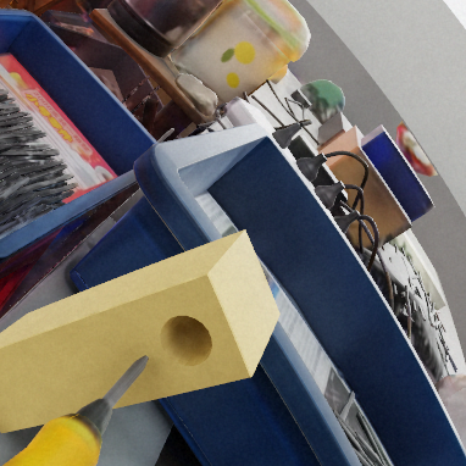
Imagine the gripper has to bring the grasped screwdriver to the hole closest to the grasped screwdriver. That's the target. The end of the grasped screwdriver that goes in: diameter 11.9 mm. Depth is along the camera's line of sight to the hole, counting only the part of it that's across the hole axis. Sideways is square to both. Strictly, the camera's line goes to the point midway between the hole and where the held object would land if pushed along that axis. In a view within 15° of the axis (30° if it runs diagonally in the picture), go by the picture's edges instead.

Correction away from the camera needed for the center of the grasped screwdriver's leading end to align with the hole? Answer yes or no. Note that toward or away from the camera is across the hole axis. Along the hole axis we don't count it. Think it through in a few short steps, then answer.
Leading end at (145, 357), hole at (185, 341)
Gap along the axis ≈ 3.4 mm
Pushed straight in, it lands at (150, 352)
Its miss has a component of 30.9 px away from the camera
Scale that way ≈ 3.1 px/mm
Offset = 30.9 / 3.1 = 10.0 mm
So: No
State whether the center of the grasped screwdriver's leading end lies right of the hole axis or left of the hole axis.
Left
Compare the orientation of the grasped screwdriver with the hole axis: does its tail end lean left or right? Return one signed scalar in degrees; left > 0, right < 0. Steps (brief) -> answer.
Leading end at (145, 357)
30 mm back along its center line: (96, 415)
If it were straight, that would be at (97, 414)
The difference has a component of 0.2 px left
At about 4.32 px/mm, that's 0.2 / 4.32 = 0.0 mm
Its tail end leans asin(0.0 / 30) = 0° that way
So: 0
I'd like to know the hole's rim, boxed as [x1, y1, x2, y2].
[160, 315, 212, 366]
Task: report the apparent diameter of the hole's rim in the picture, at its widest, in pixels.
55 px
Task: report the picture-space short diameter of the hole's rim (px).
46 px
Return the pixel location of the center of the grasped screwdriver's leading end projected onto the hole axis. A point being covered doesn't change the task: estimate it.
(181, 346)
